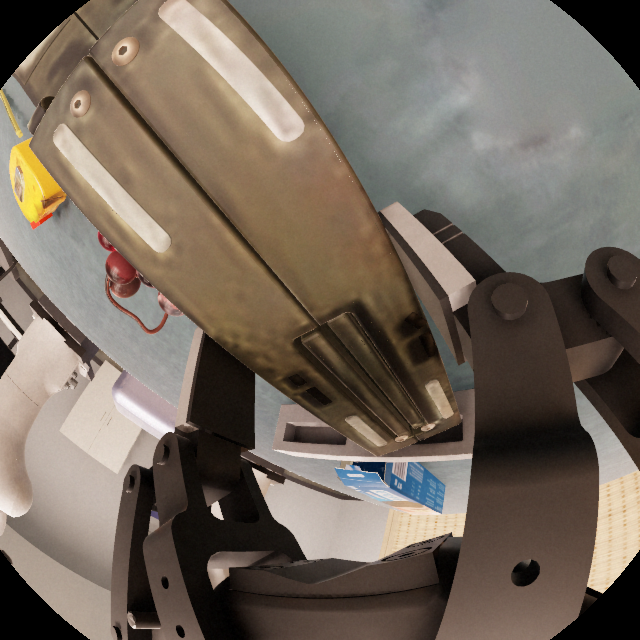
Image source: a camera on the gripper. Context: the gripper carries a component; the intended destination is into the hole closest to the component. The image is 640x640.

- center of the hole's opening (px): x=417, y=431
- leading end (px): x=415, y=430
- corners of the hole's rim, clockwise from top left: x=376, y=421, x=462, y=414, x=462, y=441, x=374, y=445
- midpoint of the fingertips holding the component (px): x=304, y=295
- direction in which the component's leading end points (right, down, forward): [0.52, 0.62, 0.59]
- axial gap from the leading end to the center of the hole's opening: 3.1 mm
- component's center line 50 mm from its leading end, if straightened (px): x=389, y=408
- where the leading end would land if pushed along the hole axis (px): x=417, y=431
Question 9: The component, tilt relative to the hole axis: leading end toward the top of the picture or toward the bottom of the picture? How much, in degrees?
down, 5°
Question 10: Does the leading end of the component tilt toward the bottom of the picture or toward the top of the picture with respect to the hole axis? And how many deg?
down, 5°
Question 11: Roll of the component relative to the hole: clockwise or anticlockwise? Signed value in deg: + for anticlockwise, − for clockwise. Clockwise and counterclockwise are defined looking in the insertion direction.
20
